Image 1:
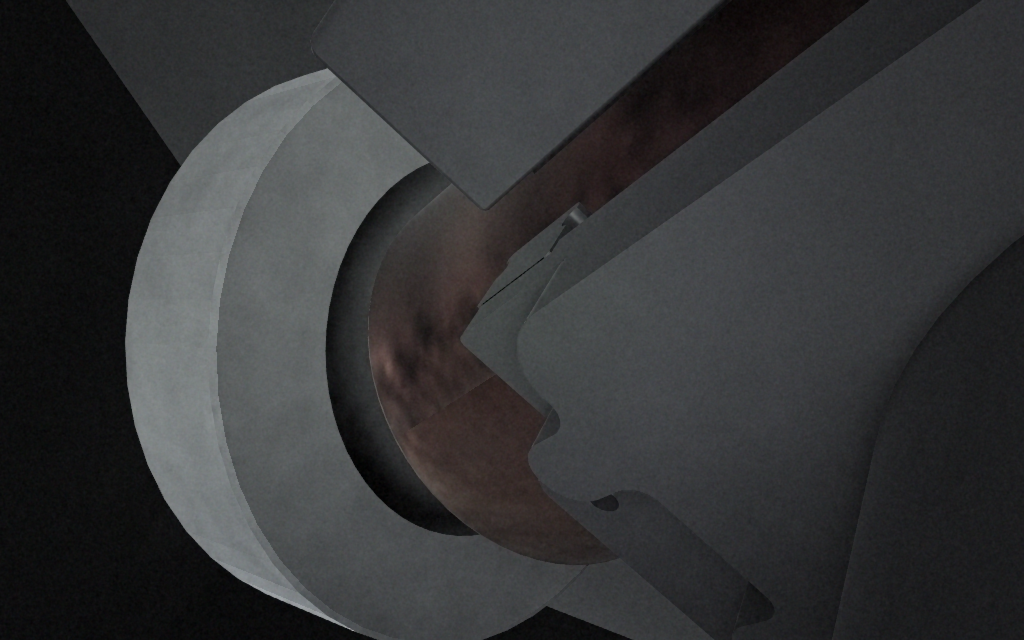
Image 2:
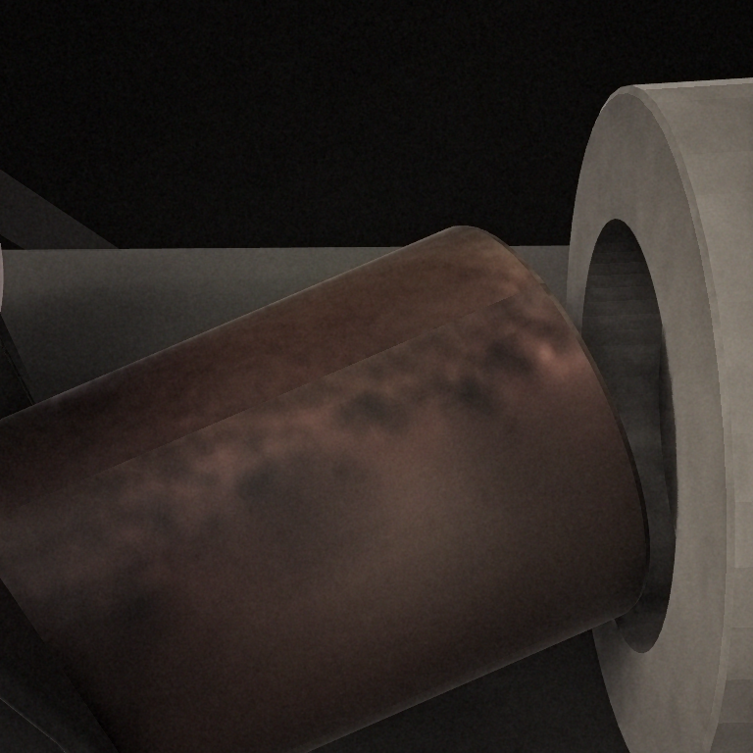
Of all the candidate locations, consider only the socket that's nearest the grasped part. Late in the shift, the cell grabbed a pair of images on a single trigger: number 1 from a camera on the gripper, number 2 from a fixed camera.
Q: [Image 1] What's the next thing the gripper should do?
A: Tilt the grasped part's tail end 22 deg toward the bottom of the picture and 11 deg further from the camera, pivoting on its leading end. Shift the grasped part 0.3 cm toward the top of the picture and 0.1 cm nearer to the camera. Then push it straight in.
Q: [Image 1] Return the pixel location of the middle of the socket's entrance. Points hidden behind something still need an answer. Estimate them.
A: (486, 344)
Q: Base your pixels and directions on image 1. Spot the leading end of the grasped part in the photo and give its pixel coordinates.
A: (548, 365)
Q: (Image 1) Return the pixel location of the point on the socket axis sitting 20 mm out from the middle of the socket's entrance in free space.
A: (554, 348)
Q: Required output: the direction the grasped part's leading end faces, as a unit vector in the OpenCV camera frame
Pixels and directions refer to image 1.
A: [-0.53, 0.38, 0.76]
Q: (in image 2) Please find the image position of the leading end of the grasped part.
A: (524, 420)
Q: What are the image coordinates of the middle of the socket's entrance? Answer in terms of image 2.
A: (617, 432)
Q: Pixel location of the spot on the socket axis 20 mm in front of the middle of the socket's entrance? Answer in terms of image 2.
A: (513, 436)
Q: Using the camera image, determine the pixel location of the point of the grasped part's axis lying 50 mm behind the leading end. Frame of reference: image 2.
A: (289, 521)
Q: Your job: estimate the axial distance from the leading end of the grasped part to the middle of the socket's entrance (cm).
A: 1.7 cm
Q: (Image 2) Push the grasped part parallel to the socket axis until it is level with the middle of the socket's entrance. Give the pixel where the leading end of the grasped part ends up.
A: (614, 416)
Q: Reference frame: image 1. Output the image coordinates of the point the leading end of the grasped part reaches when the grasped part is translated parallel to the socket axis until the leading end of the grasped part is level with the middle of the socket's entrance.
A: (490, 361)
